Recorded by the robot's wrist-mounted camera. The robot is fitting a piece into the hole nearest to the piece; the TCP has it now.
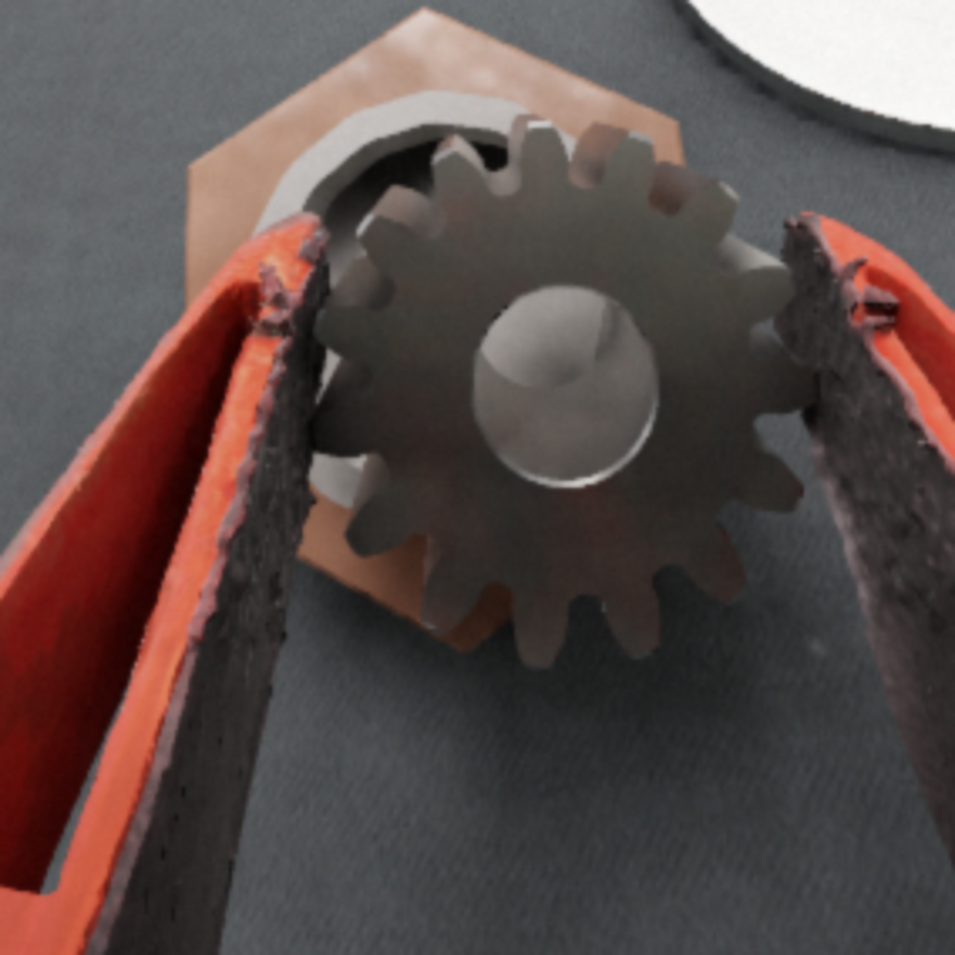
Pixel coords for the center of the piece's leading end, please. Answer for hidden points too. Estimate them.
(541, 313)
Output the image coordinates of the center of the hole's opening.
(442, 295)
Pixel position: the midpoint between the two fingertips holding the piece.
(549, 299)
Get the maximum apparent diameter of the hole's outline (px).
366
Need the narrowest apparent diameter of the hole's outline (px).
337
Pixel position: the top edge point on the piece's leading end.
(540, 113)
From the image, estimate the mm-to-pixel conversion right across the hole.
7.9
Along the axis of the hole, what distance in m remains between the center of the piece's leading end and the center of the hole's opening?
Hard to tell when looking along the axis: roughly 0.0150 to 0.0290 m. A side view would settle it.
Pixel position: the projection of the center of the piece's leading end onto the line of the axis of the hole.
(430, 297)
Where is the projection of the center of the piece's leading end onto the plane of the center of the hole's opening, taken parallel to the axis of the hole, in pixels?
(538, 309)
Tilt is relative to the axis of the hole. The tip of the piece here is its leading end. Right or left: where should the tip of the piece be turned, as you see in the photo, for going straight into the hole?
right
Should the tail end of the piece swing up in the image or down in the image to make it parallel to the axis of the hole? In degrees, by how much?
10.5° up
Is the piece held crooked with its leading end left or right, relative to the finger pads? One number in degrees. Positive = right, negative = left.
-0.5
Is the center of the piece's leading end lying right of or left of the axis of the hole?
right
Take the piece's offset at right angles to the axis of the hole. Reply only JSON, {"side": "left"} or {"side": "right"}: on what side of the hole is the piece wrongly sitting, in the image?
{"side": "right"}
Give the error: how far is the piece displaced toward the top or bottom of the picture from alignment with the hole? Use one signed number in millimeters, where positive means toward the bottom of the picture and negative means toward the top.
+1.6 mm
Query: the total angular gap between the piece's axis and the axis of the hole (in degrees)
10.9
